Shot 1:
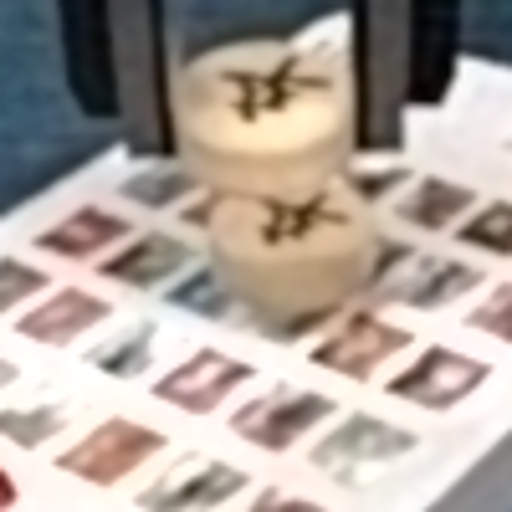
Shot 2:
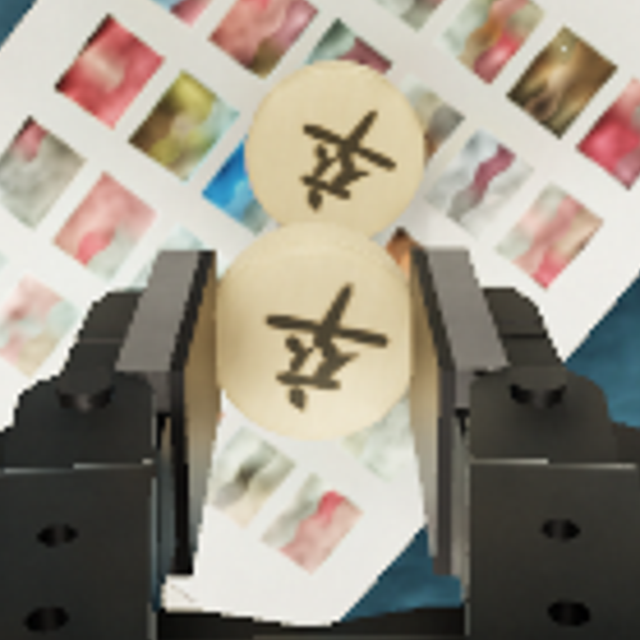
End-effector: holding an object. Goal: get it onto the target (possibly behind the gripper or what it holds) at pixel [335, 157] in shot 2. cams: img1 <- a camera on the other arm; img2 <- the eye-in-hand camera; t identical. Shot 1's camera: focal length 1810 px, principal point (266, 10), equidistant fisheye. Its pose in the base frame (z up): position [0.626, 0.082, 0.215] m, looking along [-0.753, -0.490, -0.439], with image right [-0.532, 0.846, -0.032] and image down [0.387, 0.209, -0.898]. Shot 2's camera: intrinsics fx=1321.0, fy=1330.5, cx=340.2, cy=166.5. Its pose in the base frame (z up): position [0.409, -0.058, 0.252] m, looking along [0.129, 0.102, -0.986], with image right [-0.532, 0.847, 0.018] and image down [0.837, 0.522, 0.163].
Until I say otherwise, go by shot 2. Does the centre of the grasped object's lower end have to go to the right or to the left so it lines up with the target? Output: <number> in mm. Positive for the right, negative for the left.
3

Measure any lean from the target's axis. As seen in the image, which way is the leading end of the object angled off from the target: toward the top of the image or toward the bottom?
top

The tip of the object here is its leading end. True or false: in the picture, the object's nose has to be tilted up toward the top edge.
False

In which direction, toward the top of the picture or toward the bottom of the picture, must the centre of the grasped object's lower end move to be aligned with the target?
Up
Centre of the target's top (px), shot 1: (291, 216)
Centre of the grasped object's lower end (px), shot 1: (266, 149)
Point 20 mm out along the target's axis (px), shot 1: (287, 100)
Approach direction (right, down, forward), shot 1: [0.03, 0.90, 0.44]
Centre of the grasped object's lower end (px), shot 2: (314, 316)
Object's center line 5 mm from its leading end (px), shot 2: (313, 331)
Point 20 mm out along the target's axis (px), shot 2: (337, 182)
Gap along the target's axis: 22 mm
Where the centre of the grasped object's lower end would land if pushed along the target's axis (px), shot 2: (314, 274)
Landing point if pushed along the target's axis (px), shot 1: (271, 280)

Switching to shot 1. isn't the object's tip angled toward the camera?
no

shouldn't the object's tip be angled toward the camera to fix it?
yes
